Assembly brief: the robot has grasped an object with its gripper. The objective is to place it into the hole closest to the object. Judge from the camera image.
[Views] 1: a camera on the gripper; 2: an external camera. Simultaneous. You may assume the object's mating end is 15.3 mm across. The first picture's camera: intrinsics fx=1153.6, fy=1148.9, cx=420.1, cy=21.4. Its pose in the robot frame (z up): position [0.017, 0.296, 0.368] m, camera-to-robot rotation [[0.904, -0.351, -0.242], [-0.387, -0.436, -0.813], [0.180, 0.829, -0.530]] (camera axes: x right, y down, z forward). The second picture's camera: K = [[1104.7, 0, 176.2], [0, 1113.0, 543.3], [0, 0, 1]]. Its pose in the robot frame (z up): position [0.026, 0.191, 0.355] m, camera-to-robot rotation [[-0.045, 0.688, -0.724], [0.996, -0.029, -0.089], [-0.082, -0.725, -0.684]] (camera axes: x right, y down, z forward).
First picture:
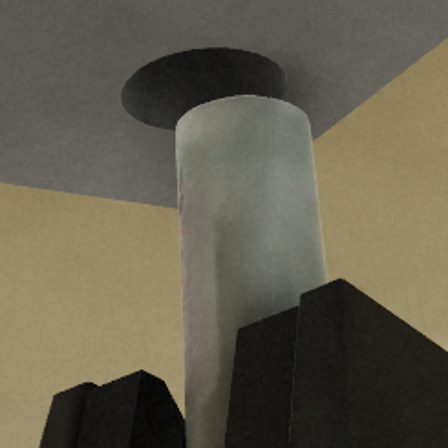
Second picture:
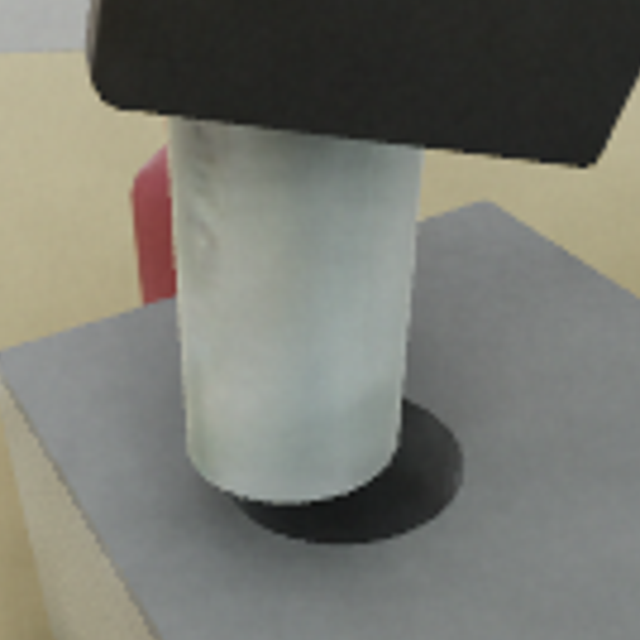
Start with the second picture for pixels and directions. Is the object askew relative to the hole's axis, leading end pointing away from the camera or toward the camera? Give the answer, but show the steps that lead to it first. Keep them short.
If it were straight, the object would be seen about 51° from end-on
It's seen about 54° from end-on
Its tail end leans 54 - 51 = 3° away from the camera, so its leading end points toward the camera
So: toward
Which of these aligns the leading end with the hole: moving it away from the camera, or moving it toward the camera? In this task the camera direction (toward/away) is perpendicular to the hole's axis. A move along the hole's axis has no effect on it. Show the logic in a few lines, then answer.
The second picture: leading end at [291, 454], hole at [339, 459]
The first picture: leading end at [242, 116], hole at [205, 91]
Let g be the gap along the axis, d the offset away from the second picture's camera, and s the offset to the right in the second picture
s ≈ -3.5 mm
In the second picture it looks 0.3 mm out along the axis: 0.77 g + 0.63 d + 0.02 s = 0.3
In the first picture it looks 3.9 mm across the axis (right is positive): -0.89 d - 0.45 s = 3.9
Solving: g = 2.6 mm, d = -2.6 mm
So: away
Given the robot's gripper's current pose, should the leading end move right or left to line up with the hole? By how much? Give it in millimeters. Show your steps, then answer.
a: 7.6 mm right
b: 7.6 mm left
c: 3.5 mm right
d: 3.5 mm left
Leading end at [291, 454], hole at [339, 459]
Gap along the axis ≈ 2.6 mm
Pushed straight in, it lands at [292, 482]
Its miss has a component of 47.1 px left
Scale that way ≈ 13.49 px/mm
Offset = 47.1 / 13.49 = 3.5 mm
So: c
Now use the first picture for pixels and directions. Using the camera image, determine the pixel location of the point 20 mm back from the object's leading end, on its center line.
[252, 284]
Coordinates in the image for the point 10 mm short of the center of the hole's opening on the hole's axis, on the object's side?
[212, 171]
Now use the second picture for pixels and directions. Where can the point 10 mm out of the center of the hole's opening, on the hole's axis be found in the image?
[341, 346]
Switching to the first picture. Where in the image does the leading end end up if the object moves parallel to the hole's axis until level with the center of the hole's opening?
[240, 96]
